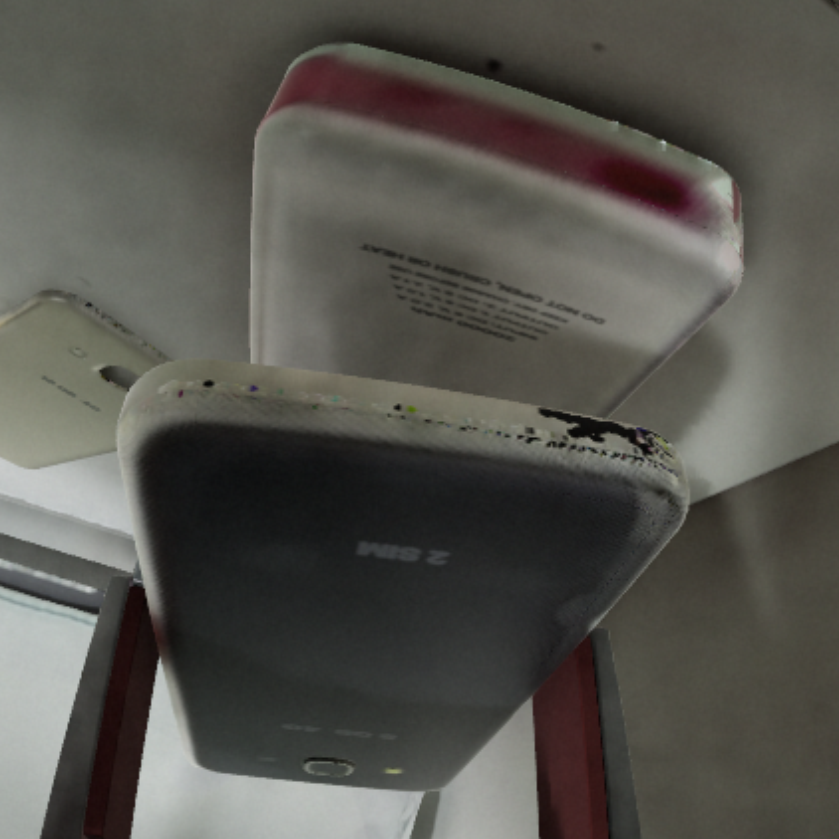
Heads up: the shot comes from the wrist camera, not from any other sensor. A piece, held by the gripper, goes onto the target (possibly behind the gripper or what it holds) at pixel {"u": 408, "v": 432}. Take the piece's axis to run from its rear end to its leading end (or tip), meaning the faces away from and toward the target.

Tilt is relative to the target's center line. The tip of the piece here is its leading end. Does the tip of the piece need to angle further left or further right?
Further right
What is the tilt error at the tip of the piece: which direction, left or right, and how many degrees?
Left, 9°
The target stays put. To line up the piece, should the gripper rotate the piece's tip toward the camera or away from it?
Rotate the tip 16° toward the camera.
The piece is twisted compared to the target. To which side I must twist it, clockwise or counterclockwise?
Clockwise
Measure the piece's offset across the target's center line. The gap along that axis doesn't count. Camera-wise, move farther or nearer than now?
Farther
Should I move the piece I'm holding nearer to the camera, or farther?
I should move it farther.
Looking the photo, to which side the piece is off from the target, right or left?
Left
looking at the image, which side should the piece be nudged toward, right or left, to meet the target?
right
